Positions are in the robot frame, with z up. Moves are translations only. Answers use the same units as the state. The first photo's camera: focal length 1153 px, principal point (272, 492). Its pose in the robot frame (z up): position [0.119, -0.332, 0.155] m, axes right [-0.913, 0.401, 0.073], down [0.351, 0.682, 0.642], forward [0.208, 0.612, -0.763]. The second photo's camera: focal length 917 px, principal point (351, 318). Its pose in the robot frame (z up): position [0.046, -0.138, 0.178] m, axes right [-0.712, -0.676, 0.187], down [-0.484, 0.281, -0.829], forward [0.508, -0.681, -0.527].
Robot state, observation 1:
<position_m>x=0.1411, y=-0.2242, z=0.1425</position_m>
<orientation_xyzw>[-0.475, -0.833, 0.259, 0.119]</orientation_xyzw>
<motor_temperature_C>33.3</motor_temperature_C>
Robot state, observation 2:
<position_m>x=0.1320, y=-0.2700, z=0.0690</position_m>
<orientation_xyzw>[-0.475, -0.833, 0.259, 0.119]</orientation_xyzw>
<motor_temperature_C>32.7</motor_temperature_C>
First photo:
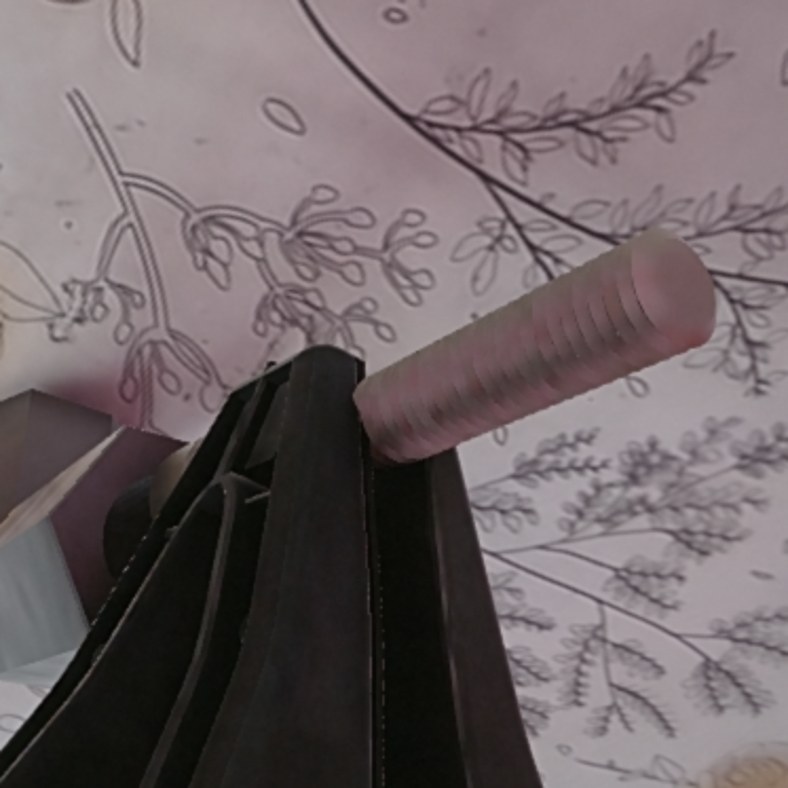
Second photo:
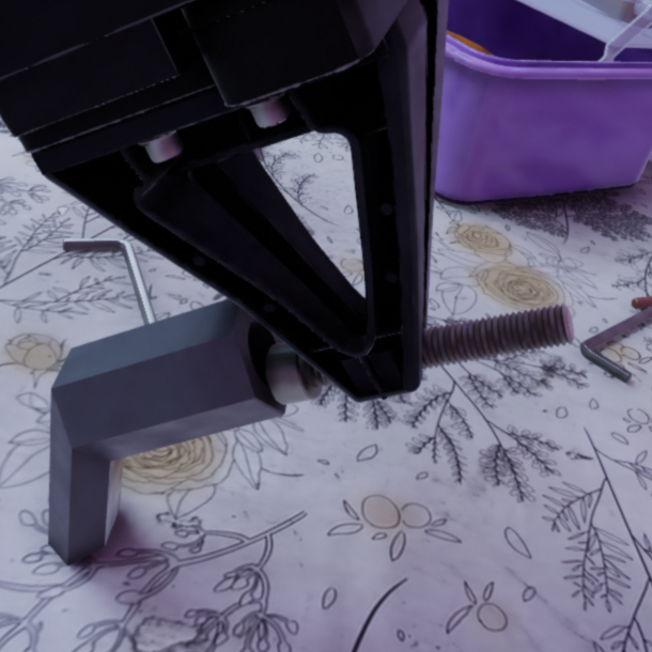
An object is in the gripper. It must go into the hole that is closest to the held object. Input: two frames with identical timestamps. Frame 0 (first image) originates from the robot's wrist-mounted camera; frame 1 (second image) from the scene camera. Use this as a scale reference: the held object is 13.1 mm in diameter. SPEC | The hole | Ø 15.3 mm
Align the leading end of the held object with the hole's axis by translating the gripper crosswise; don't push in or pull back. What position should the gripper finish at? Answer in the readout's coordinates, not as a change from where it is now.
x=0.1351, y=-0.2699, z=0.0729

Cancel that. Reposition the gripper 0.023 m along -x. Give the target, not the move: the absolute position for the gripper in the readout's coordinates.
x=0.1090, y=-0.2700, z=0.0690
